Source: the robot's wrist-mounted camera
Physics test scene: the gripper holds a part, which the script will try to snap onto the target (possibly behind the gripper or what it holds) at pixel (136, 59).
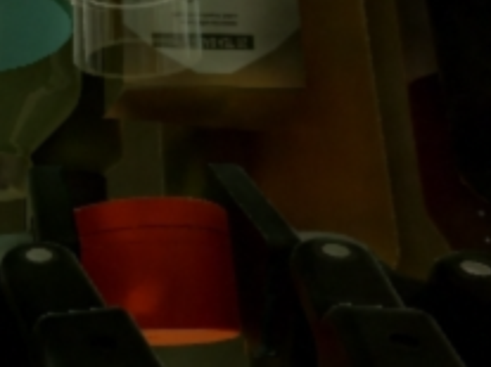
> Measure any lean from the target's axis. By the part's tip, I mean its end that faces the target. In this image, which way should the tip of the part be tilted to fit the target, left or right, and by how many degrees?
Right, 3 degrees
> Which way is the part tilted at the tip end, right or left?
Left
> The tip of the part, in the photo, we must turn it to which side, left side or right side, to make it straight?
right
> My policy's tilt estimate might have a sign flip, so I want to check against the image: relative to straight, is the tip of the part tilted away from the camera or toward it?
The tip is tilted away from the camera.
